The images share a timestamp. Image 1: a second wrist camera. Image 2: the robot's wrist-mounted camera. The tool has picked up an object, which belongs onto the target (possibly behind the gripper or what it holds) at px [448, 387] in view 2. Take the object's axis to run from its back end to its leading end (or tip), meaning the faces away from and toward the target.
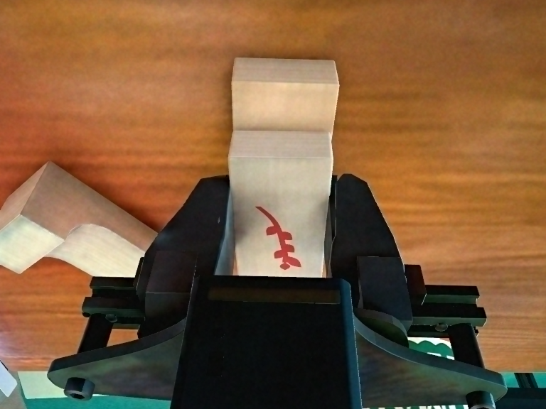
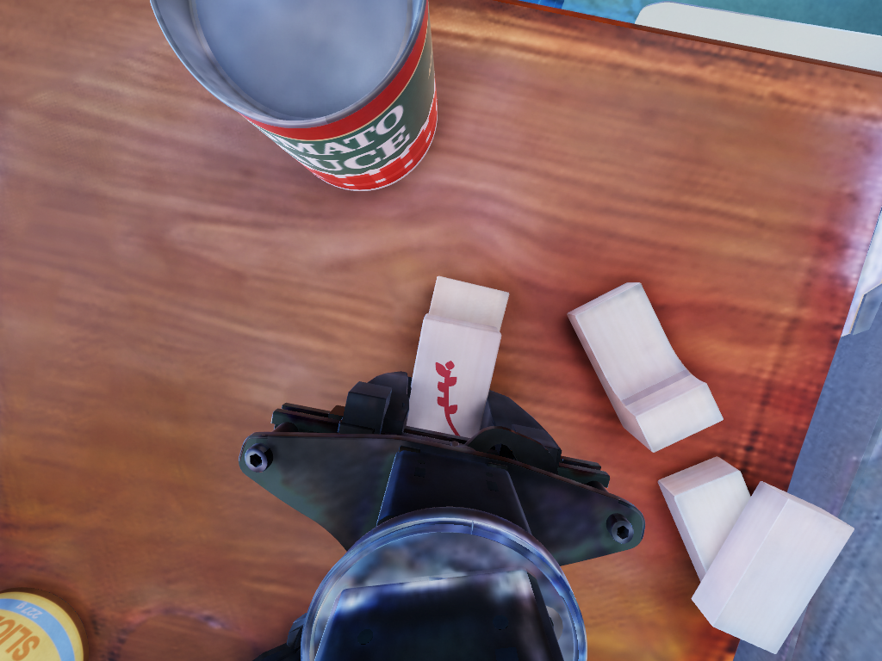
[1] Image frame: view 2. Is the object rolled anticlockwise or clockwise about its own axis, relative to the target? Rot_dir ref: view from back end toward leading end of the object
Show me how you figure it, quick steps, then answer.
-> Across its leading end, its midline runs from (412, 383) to (481, 397)
Matched to the target, that would run from (412, 382) to (481, 398)
So it's rolled about 2° anticlockwise
=> anticlockwise
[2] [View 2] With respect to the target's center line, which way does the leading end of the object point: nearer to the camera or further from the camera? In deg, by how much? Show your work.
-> If it were straight, the object would be seen about 15° from end-on
It's seen about 19° from end-on
Its back end leans 19 - 15 = 4° further from the camera, so its leading end points nearer to the camera
=> 4° nearer
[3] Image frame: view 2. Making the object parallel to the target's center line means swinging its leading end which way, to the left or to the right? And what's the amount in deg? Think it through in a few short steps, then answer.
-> Leading end at (447, 390)
10 mm back along its center line: (446, 398)
If it were straight, that would be at (446, 397)
The difference has a component of 0.6 px to the right
At about 2.56 px/mm, that's 0.6 / 2.56 = 0.2 mm
Its back end leans asin(0.2 / 10) = 1° that way, so its leading end points to the left
=> 1° right
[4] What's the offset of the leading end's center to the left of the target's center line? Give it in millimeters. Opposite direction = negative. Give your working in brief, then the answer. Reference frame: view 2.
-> Leading end at (447, 390), target at (448, 387)
Gap along the axis ≈ 4.0 mm
Pushed straight on, it lands at (447, 388)
Its miss has a component of 1.1 px to the left
Scale that way ≈ 2.35 px/mm
Offset = 1.1 / 2.35 = 0.5 mm
=> 0.5
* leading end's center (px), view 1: (280, 205)
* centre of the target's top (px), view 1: (279, 198)
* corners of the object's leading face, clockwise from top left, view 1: (232, 129), (330, 130), (318, 265), (242, 264)
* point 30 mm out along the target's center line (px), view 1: (280, 266)
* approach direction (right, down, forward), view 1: [0.00, -0.70, 0.72]
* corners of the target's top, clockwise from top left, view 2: (436, 274), (510, 292), (459, 493), (389, 476)
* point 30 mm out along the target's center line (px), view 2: (446, 410)
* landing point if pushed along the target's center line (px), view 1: (280, 197)
